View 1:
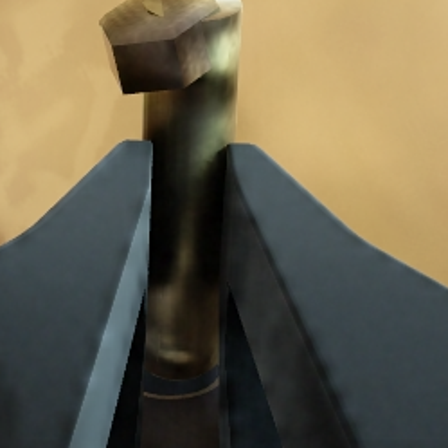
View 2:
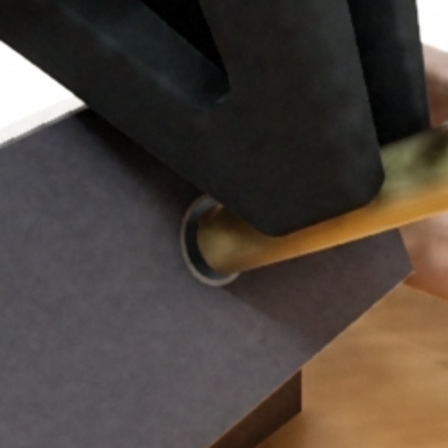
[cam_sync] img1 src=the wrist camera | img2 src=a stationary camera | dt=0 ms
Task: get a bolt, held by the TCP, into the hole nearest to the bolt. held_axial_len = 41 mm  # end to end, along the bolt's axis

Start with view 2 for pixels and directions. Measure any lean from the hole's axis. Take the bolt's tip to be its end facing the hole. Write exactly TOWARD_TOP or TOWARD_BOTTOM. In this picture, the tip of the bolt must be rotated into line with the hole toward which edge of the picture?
TOWARD_TOP
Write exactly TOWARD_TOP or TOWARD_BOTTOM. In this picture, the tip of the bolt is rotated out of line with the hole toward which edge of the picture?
TOWARD_BOTTOM
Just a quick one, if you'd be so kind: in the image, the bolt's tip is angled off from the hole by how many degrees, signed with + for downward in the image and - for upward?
+4°
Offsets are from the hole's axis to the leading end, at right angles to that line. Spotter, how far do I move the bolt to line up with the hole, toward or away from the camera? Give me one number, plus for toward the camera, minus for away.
-0.7 mm
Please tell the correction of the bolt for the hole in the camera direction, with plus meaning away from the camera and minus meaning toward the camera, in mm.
+0.7 mm
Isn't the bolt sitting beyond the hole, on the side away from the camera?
No
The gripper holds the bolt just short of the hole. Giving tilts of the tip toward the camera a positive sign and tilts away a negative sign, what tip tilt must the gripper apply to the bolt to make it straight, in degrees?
+2°
